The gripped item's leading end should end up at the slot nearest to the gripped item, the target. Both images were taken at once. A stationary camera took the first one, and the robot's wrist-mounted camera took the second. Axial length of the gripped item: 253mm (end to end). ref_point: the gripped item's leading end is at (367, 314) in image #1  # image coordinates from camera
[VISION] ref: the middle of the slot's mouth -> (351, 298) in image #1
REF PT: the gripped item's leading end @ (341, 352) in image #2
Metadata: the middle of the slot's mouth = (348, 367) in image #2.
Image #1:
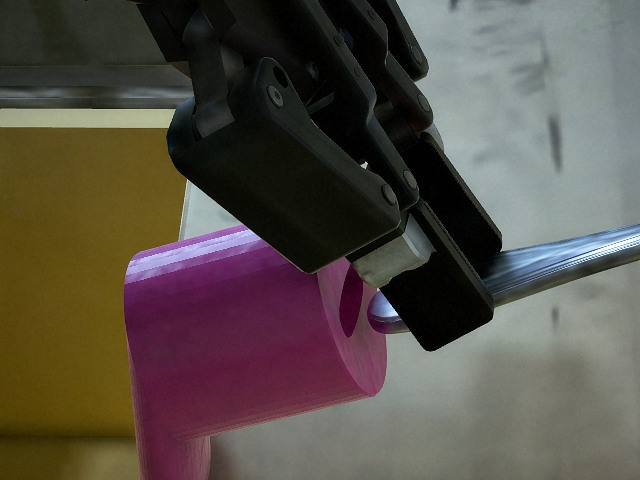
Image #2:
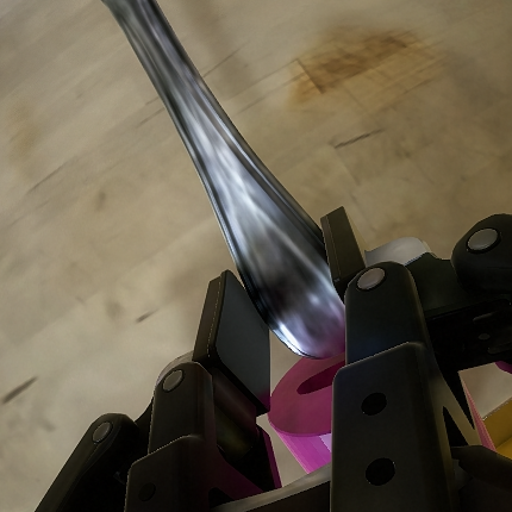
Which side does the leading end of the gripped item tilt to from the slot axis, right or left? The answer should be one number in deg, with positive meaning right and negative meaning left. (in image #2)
1
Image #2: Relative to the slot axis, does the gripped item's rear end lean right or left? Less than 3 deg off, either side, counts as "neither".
neither
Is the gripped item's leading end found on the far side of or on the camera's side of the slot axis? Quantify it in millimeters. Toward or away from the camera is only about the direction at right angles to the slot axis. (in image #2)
6.1 mm to the far side
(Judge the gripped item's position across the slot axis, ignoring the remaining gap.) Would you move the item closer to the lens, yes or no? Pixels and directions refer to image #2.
Yes
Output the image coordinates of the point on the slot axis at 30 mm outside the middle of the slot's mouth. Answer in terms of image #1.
(459, 270)
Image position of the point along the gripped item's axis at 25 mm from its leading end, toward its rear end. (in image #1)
(457, 290)
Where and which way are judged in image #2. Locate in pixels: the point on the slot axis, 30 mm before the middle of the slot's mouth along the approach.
(293, 275)
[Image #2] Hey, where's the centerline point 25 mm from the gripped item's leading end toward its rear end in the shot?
(296, 280)
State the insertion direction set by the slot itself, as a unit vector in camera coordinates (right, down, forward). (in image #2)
[0.49, 0.86, 0.15]
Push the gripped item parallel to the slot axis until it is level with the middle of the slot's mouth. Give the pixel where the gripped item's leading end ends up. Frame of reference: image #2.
(345, 358)
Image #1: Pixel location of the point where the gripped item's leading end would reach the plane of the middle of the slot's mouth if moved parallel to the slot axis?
(359, 316)
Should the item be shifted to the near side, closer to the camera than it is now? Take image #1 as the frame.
Yes
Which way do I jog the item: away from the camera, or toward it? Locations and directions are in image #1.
toward
